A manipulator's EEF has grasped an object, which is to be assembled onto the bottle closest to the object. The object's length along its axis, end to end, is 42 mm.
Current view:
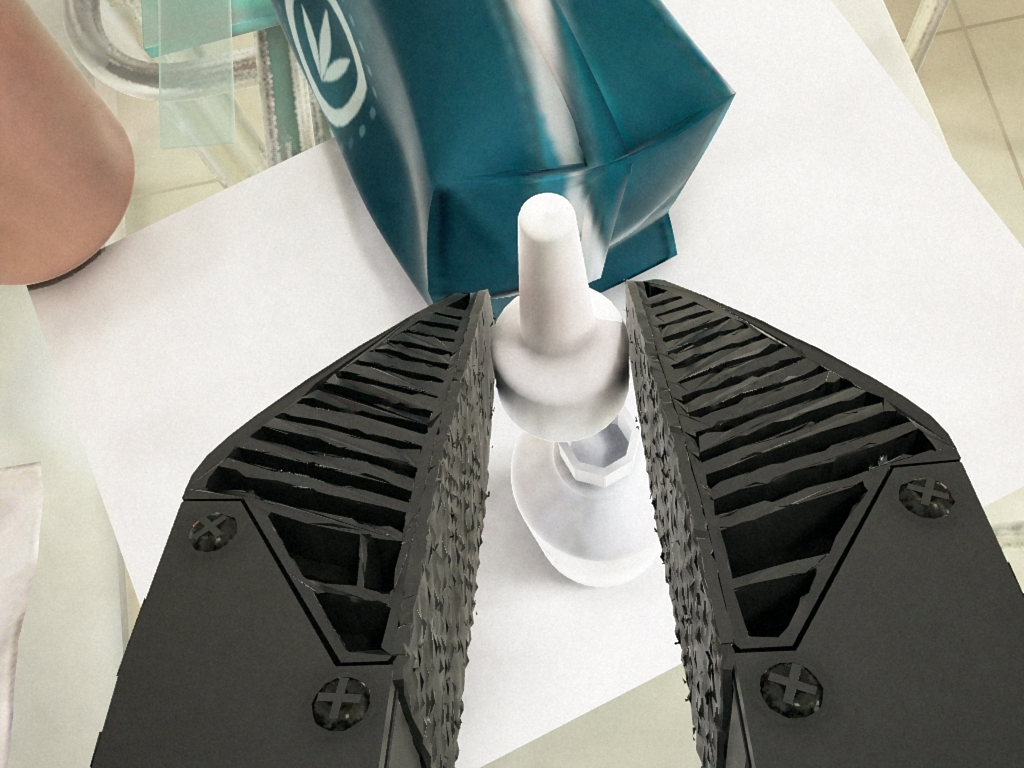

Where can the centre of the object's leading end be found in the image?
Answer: [563, 384]
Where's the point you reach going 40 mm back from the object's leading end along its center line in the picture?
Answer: [547, 224]
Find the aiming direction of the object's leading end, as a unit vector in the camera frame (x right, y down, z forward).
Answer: [0.09, 0.43, 0.90]
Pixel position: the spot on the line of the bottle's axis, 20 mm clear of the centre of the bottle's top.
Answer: [598, 407]
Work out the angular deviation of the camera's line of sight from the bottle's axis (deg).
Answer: 13.1°
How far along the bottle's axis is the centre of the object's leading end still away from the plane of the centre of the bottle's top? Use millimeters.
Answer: Unclear from nearly end-on: about 17 to 34 mm. A look from the side would settle it.
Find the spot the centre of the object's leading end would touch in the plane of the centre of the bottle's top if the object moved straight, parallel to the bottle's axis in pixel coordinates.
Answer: [569, 430]
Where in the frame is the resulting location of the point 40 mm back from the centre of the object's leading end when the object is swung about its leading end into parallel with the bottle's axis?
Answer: [547, 277]
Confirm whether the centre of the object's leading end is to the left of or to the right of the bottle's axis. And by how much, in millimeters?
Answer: Left, 5.2 mm
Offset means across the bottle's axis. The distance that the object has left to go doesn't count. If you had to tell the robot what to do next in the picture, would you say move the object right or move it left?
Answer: I'd say move it right.
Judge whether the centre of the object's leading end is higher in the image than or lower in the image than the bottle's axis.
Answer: Higher
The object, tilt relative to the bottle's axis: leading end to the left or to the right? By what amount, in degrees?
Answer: 0.0°
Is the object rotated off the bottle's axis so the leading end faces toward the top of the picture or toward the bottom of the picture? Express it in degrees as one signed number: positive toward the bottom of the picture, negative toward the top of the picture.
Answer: 9.3
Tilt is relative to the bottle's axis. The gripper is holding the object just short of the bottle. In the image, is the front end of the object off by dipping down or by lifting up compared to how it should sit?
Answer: down
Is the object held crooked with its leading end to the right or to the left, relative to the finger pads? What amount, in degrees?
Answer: Left, 0.4°
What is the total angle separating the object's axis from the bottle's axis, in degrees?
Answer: 9.3°
